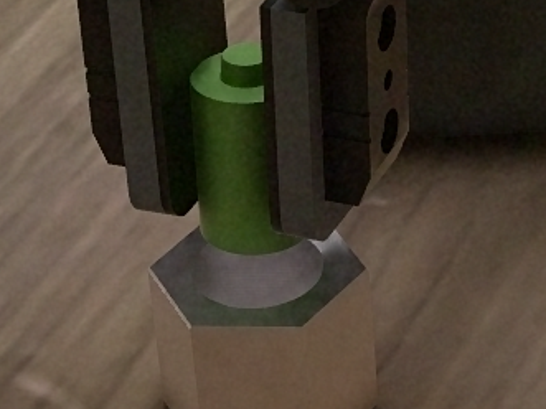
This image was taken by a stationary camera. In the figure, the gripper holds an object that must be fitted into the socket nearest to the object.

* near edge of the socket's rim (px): [261, 308]
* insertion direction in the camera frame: [0.11, 0.79, 0.60]
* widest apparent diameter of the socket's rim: 132 px
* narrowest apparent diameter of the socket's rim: 79 px
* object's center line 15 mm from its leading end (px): [251, 135]

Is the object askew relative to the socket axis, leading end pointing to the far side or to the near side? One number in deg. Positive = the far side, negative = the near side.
-5

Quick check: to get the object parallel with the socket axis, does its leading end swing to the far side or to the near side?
far side

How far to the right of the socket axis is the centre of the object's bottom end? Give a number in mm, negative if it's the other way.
+0.4

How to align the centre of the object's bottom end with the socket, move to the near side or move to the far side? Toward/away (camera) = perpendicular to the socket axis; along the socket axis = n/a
near side

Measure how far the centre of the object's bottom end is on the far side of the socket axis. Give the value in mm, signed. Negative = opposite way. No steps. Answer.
+4.6
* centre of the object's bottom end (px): [256, 226]
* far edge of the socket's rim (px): [253, 228]
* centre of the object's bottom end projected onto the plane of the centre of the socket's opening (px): [258, 248]
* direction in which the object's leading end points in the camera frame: [0.07, 0.85, 0.52]
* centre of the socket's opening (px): [257, 267]
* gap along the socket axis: 3.9 mm

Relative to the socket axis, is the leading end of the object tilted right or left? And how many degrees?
2° left

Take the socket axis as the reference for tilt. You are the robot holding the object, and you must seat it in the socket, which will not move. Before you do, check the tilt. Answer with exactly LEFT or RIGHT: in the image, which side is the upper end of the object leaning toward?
RIGHT
